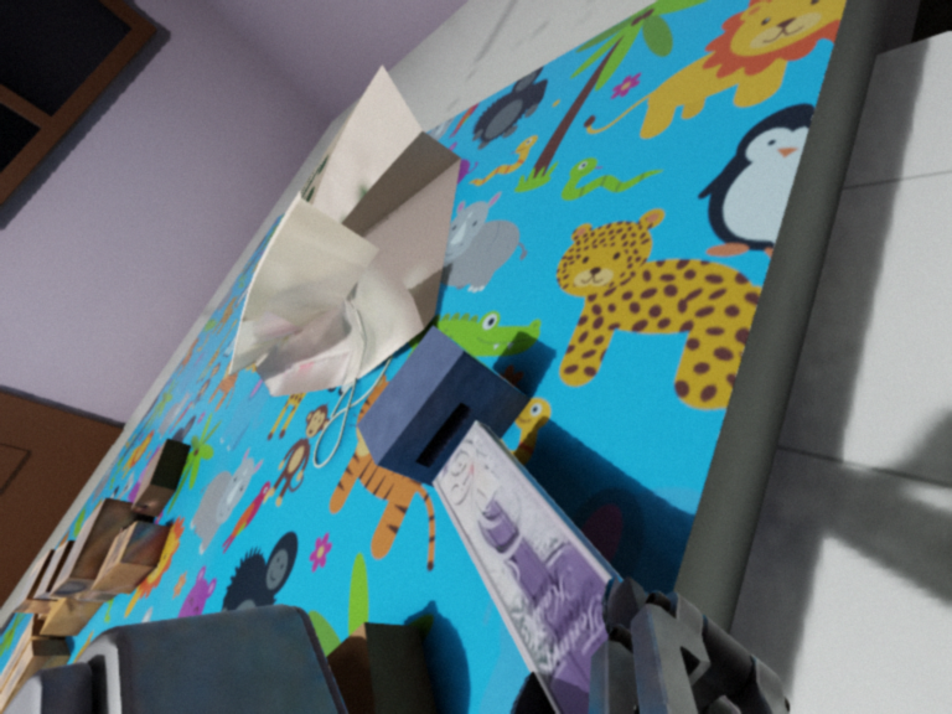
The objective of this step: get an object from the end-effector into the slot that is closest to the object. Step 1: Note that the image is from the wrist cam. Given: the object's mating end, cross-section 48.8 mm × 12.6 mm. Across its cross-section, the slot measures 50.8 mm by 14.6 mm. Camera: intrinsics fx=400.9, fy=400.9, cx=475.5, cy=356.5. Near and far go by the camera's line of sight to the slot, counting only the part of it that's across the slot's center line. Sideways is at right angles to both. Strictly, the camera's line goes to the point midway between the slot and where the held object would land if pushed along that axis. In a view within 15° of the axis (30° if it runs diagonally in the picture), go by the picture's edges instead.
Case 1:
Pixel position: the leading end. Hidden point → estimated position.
(460, 454)
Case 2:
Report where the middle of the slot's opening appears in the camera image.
(444, 435)
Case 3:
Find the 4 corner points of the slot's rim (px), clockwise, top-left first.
(460, 401), (474, 410), (429, 468), (414, 461)
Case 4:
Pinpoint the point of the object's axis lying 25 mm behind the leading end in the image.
(476, 477)
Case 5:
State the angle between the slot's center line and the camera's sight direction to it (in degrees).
43
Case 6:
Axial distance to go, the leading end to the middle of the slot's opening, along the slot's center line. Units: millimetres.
22.6 mm
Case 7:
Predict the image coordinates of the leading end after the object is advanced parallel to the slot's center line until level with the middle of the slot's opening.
(445, 434)
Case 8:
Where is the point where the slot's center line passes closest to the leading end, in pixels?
(459, 454)
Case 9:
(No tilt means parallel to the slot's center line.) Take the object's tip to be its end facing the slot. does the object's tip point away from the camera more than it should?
yes
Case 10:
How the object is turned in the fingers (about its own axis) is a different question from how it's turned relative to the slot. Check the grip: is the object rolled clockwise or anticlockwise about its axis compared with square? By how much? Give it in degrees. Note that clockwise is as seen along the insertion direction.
1° anticlockwise
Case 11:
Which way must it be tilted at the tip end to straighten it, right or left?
left
